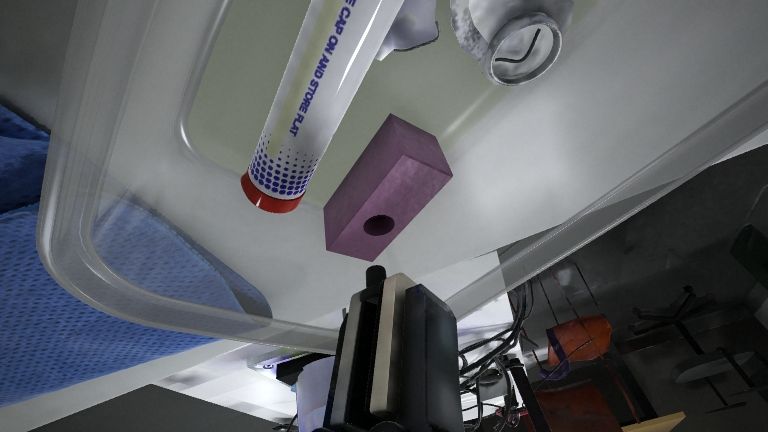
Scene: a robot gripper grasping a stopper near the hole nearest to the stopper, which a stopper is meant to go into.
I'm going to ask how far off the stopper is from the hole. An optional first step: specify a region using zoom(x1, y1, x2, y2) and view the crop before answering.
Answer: zoom(290, 160, 430, 300)
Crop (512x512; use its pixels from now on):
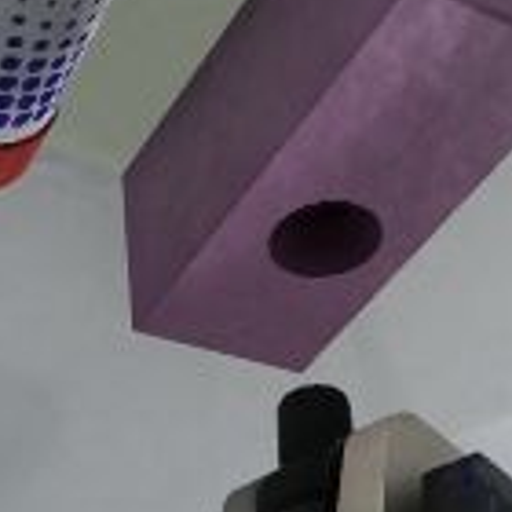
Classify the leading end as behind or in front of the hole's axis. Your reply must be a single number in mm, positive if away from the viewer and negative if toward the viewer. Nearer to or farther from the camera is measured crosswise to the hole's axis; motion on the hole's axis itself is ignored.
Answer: -3.7
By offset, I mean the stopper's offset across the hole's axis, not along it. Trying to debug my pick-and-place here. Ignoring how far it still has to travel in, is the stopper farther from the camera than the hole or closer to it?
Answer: Closer
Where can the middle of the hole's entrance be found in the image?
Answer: (325, 241)
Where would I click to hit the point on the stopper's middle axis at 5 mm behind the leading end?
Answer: (317, 453)
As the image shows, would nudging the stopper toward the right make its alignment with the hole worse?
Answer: No
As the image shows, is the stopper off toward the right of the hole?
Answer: No
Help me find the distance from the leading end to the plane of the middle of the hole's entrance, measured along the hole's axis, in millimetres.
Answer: 19.9 mm
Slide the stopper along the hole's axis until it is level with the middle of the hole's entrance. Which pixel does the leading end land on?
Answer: (281, 222)
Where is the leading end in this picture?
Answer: (312, 398)
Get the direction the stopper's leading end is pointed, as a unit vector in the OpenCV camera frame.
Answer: [-0.10, -0.78, 0.61]
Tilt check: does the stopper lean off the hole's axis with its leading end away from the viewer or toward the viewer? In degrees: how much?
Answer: Toward, 4°
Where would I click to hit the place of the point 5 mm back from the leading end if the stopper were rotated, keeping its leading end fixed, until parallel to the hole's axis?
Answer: (321, 449)
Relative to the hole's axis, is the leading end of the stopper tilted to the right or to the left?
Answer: Right
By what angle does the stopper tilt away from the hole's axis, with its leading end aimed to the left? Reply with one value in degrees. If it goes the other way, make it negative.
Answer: -4
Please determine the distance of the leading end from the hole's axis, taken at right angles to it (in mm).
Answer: 5.3 mm
